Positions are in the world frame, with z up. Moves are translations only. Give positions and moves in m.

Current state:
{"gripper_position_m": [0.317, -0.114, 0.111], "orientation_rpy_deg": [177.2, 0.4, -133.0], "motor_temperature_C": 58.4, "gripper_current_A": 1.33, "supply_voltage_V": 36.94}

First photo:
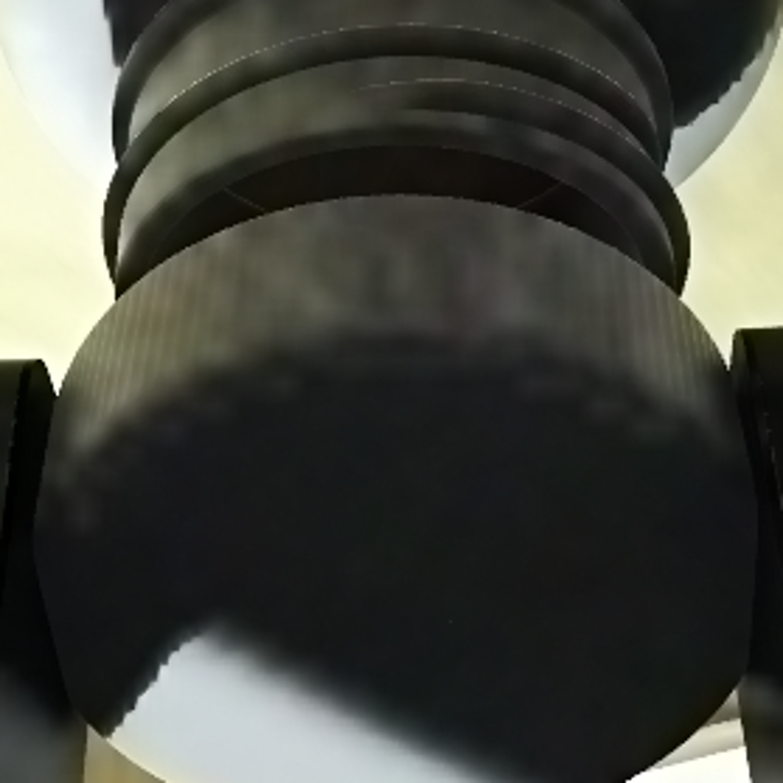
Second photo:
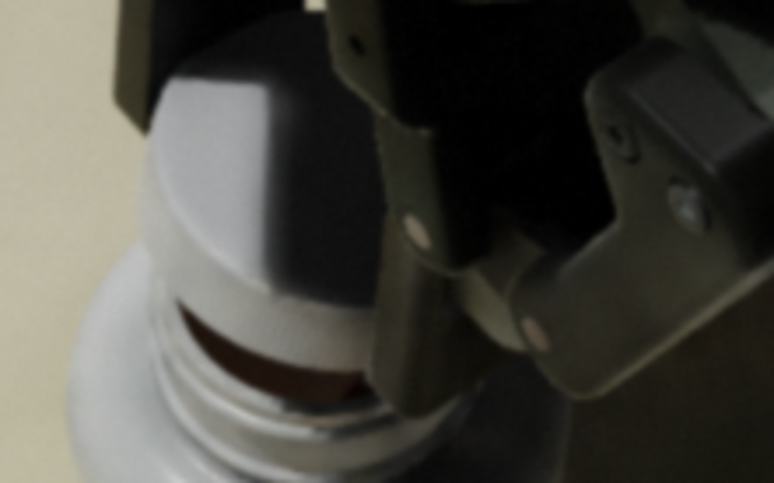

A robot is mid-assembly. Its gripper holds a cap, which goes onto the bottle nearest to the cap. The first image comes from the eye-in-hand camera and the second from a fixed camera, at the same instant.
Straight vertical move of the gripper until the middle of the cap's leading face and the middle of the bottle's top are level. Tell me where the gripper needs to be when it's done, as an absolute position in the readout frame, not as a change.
[0.317, -0.114, 0.099]
